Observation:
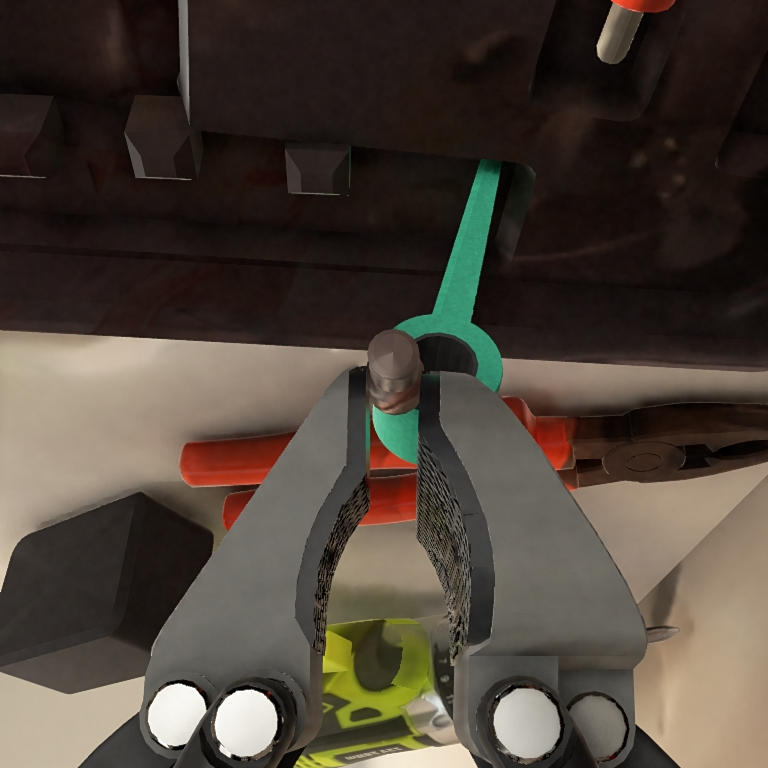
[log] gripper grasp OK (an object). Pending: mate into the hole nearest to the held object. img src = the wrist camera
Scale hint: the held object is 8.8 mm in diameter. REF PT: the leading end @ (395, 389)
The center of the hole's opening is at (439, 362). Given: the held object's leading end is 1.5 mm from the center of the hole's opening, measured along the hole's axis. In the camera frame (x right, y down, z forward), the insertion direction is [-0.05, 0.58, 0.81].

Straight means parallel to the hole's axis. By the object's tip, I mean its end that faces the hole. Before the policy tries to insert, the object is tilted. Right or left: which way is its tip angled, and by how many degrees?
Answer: Right, 2 degrees
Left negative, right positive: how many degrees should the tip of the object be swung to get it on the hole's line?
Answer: -2°
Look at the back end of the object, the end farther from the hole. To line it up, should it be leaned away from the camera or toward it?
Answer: Away
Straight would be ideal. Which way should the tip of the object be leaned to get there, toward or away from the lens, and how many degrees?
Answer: Toward the lens, 21°
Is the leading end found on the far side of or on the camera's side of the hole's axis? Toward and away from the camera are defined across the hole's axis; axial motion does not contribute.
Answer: camera's side
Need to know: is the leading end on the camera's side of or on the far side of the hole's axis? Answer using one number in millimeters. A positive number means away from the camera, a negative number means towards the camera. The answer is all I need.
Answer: -7.6
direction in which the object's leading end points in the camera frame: [0.03, 0.25, 0.97]
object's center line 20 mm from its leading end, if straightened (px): (403, 306)
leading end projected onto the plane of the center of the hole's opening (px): (395, 394)
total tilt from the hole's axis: 21 deg
